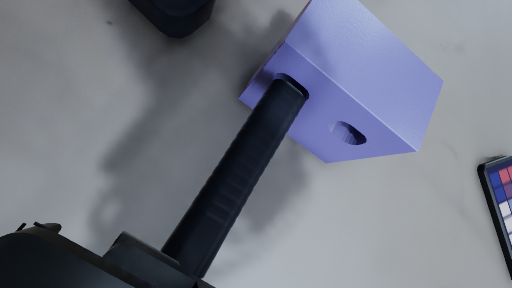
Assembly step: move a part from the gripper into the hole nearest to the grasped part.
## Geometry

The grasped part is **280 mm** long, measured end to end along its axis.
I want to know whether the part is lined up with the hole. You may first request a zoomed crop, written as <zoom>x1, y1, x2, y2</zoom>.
<zoom>180, 20, 370, 210</zoom>
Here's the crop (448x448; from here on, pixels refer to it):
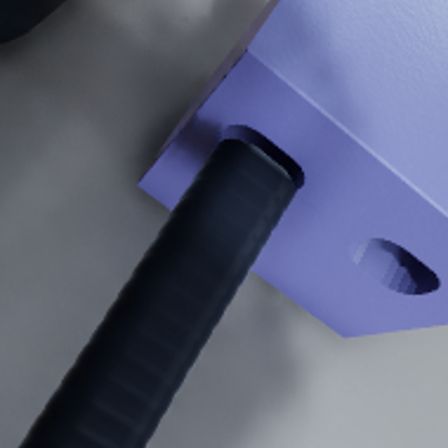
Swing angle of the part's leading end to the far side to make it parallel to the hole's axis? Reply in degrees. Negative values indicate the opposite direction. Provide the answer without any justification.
-1.0
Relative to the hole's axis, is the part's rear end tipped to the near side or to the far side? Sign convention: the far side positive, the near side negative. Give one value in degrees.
-1.0
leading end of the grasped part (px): (255, 169)
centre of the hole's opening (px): (258, 161)
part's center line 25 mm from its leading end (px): (217, 230)
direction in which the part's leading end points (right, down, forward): [0.50, -0.80, 0.33]
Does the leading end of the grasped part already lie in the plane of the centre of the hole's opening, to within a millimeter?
yes
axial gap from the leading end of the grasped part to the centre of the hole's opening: 0.6 mm
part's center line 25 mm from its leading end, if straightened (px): (217, 231)
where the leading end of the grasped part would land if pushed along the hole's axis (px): (256, 167)
